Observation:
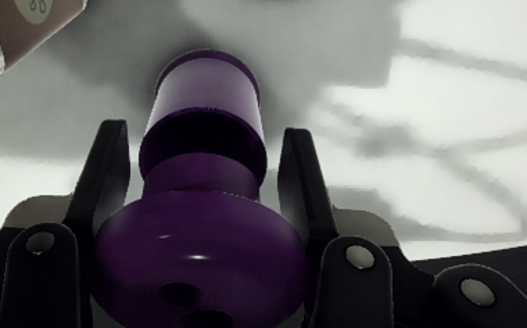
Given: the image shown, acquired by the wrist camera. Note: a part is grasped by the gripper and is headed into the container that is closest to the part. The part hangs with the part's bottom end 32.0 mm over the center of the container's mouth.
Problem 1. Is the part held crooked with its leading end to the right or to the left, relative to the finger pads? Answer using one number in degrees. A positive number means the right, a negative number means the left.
0
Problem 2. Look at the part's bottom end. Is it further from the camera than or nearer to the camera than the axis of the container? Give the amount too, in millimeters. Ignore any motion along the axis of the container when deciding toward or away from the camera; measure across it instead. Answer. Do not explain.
nearer, 12.4 mm
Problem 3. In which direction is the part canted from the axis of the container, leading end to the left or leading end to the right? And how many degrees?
left, 1°
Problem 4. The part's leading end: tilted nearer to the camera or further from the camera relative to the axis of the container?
nearer
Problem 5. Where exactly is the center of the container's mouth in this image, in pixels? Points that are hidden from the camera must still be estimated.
[202, 165]
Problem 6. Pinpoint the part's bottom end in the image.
[201, 193]
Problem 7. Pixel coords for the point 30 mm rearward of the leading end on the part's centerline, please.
[196, 311]
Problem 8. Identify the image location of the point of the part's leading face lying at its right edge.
[259, 196]
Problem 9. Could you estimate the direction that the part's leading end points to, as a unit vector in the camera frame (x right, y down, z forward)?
[0.03, -0.68, 0.74]
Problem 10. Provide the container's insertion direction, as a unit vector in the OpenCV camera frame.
[0.04, -0.48, 0.88]
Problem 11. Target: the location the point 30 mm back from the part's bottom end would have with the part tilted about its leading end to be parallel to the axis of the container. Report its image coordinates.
[194, 289]
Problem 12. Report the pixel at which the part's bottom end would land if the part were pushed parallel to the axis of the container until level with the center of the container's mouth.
[205, 132]
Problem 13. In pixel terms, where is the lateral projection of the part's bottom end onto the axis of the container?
[197, 231]
